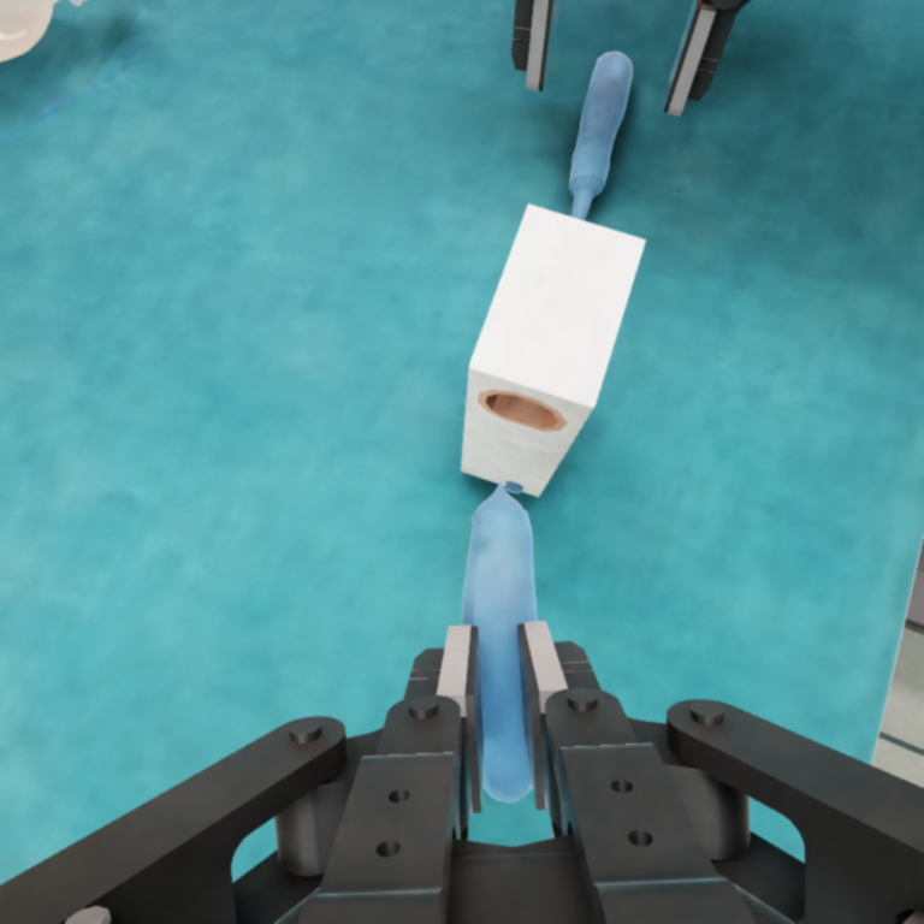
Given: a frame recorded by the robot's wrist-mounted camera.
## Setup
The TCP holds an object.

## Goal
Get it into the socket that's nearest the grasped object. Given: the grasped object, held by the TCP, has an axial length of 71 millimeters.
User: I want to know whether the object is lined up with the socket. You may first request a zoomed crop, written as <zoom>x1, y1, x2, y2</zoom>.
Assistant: <zoom>250, 340, 670, 760</zoom>
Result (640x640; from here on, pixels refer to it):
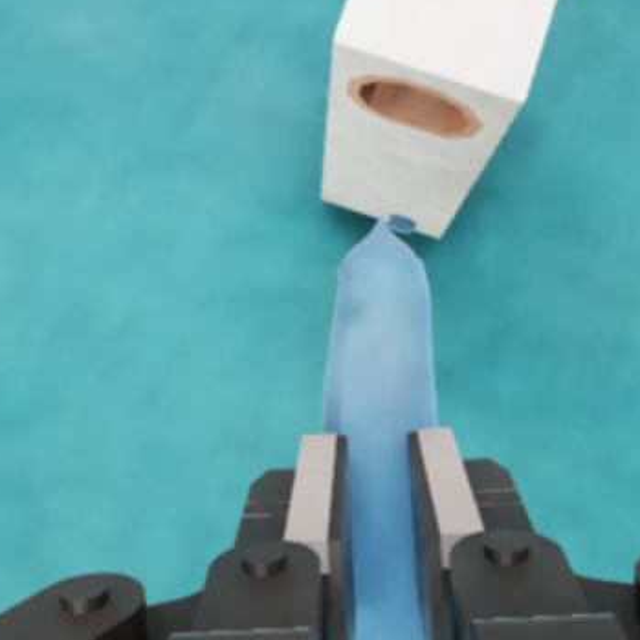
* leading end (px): (381, 213)
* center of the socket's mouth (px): (413, 108)
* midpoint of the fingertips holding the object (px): (381, 514)
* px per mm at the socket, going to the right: 6.4
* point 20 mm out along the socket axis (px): (374, 226)
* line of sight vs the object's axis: 76 degrees
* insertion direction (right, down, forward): [0.32, -0.91, 0.26]
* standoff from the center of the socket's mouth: 15.8 mm
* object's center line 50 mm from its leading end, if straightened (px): (276, 525)
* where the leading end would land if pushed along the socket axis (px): (411, 124)
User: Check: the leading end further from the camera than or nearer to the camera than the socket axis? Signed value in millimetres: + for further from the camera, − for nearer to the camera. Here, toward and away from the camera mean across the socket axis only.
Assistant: +7.2
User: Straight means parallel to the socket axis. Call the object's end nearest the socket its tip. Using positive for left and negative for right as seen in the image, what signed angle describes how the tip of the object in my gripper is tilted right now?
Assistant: 17°
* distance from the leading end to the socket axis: 7.2 mm
